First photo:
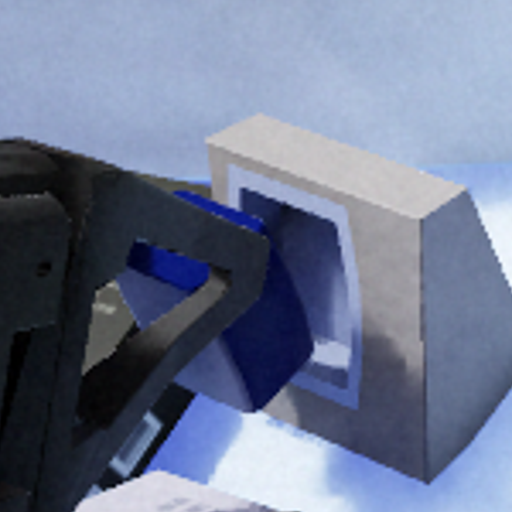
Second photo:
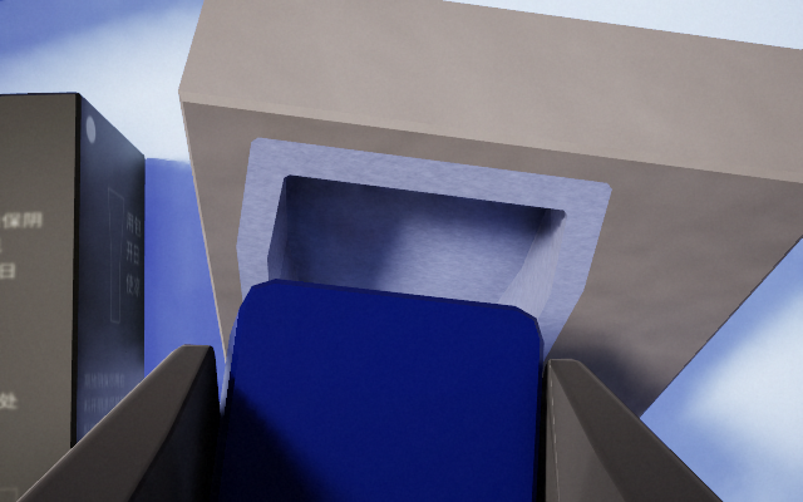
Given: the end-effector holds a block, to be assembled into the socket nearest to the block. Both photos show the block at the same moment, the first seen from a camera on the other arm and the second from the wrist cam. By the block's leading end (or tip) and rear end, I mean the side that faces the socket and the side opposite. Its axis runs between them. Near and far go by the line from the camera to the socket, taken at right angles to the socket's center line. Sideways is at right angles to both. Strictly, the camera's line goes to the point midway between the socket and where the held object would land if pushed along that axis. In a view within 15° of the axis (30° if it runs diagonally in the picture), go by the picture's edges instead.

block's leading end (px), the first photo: (252, 270)
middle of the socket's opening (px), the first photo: (294, 291)
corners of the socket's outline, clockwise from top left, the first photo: (232, 183), (344, 225), (354, 393), (250, 350)
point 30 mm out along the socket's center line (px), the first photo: (199, 353)
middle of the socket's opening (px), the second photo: (402, 309)
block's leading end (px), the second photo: (375, 335)
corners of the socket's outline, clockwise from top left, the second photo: (261, 171), (590, 213), (496, 402), (274, 375)
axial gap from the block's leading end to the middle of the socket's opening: 9 mm
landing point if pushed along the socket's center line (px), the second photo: (383, 265)
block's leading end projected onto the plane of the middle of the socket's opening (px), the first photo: (281, 253)

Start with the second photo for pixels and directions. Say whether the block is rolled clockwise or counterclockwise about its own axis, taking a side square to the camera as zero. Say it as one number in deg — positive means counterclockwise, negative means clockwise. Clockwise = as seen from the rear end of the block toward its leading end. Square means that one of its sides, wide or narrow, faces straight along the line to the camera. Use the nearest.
-4

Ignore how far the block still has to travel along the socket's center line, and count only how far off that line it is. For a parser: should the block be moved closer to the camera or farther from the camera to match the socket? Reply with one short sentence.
It should be moved farther from the camera.

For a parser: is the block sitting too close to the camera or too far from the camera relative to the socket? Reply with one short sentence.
It is too close to the camera.

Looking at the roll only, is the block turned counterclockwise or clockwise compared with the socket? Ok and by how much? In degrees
2° clockwise

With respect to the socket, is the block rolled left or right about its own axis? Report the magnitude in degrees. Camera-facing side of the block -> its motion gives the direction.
2° right

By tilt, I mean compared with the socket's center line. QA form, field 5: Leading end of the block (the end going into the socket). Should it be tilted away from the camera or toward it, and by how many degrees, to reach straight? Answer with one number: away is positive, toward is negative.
16°

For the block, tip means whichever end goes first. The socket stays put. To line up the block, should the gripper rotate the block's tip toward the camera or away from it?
Rotate the tip 16° away from the camera.

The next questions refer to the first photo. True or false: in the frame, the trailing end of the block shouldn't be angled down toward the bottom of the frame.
True

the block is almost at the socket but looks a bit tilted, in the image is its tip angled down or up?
its tip is angled up.

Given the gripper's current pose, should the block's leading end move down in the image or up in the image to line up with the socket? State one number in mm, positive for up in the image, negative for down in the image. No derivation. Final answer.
-10

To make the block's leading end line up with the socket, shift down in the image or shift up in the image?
down

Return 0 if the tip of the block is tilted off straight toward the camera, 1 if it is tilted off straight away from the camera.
0

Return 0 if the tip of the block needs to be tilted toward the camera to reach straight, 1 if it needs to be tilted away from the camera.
1
